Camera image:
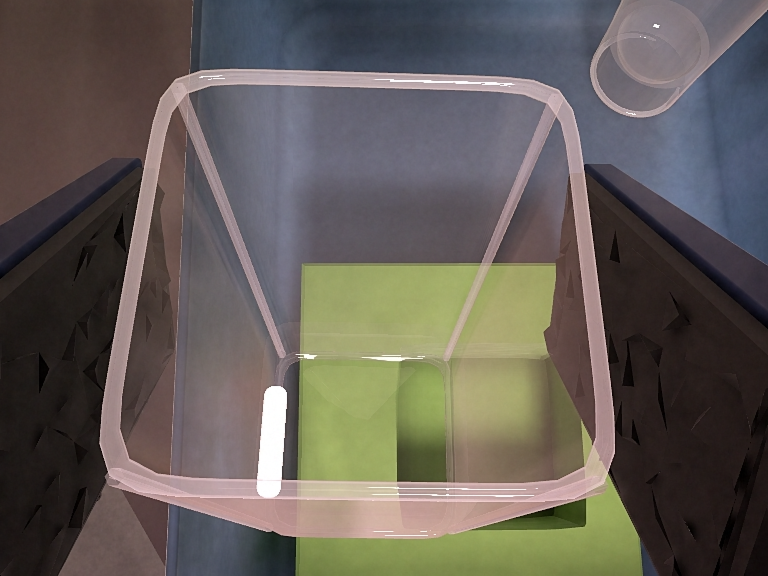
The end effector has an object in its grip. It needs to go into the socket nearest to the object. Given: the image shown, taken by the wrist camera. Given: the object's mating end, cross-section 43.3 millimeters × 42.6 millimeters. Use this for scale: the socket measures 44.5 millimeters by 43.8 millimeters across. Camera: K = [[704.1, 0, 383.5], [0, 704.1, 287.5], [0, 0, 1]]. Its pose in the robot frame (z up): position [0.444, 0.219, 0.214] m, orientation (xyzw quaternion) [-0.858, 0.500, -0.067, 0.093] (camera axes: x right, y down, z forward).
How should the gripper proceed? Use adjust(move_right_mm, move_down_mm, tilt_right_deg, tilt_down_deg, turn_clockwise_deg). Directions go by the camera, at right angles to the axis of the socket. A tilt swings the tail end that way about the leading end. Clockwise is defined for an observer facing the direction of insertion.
adjust(30.3, -1.9, 0, 11, -1)
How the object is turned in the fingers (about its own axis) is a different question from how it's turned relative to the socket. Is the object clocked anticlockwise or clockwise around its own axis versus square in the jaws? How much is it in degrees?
1 deg clockwise
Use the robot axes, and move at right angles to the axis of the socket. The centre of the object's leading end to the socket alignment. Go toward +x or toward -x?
+x
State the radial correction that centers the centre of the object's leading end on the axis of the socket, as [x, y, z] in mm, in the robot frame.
[16.5, -25.4, 0.0]
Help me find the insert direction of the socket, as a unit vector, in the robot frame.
[0.00, 0.00, -1.00]
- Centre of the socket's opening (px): [489, 433]
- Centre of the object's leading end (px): [362, 441]
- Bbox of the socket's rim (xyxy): [395, 342, 588, 531]
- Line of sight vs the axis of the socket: 10 deg
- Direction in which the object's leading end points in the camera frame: [-0.03, 0.41, 0.91]
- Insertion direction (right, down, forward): [-0.02, 0.23, 0.97]
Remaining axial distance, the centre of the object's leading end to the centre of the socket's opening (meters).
Hard to tell from nearly end-on: roughly 0.0030 to 0.0210 m. A look from the side would help.
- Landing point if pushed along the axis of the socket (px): [362, 441]
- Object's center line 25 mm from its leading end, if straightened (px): [361, 439]
